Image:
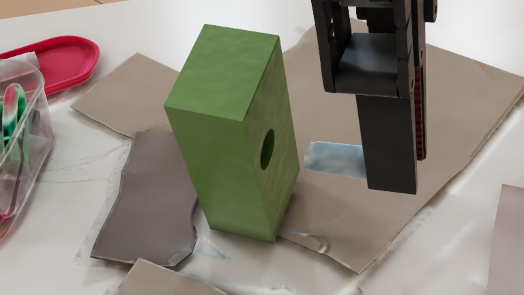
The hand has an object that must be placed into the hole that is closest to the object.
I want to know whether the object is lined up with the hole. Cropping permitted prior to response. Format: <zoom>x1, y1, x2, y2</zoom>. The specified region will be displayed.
<zoom>250, 50, 420, 220</zoom>
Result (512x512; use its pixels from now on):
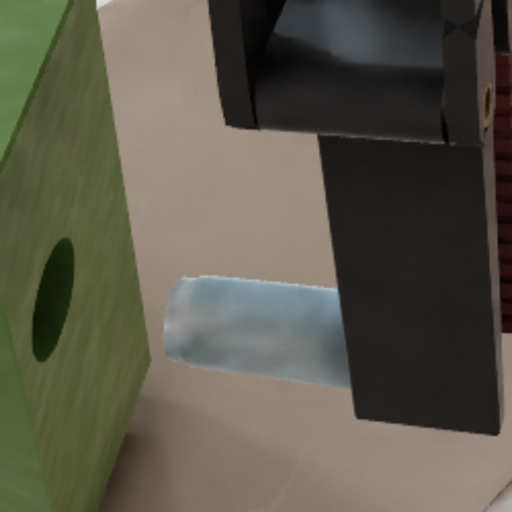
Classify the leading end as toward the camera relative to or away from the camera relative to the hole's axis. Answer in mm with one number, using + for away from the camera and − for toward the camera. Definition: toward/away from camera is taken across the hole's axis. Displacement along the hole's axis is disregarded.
-1.4
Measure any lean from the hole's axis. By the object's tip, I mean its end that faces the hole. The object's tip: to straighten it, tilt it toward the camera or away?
Toward, by 4.6°.
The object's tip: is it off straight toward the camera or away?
Away, by 4.6°.
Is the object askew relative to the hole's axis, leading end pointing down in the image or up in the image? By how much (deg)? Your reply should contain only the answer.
down, 4.4°
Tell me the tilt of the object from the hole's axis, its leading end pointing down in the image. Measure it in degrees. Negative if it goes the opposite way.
4.4
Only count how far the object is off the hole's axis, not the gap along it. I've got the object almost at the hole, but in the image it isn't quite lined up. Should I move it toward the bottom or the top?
bottom
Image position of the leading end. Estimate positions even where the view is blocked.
(174, 318)
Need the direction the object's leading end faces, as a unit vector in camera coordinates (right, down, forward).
[-0.93, -0.11, 0.36]
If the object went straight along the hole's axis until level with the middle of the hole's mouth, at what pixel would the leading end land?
(52, 293)
